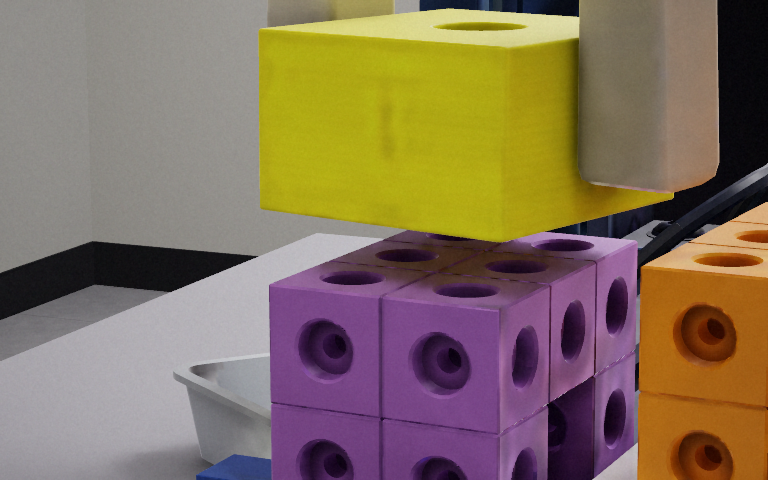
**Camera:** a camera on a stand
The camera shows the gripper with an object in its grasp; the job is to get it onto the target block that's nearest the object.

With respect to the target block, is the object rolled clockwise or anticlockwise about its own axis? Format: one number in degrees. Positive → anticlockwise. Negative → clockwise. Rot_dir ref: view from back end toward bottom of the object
-11
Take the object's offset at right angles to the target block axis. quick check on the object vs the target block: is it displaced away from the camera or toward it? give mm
away from the camera, 2 mm
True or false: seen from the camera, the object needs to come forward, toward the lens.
True
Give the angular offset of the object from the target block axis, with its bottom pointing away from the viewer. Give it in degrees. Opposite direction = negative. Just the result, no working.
-1
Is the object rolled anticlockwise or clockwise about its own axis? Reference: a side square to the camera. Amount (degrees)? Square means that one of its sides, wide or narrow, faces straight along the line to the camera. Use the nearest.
36° clockwise
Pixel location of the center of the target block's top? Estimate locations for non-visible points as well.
[461, 260]
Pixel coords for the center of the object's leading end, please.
[470, 204]
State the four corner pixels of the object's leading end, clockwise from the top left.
[257, 209], [444, 171], [676, 199], [500, 243]
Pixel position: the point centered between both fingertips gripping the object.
[481, 143]
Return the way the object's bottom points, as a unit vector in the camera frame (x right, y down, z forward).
[0.00, 0.98, 0.18]
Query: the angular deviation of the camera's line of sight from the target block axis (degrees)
78
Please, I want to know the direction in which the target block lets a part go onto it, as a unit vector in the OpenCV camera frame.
[0.01, 0.98, 0.20]
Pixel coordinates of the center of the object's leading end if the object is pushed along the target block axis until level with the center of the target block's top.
[469, 258]
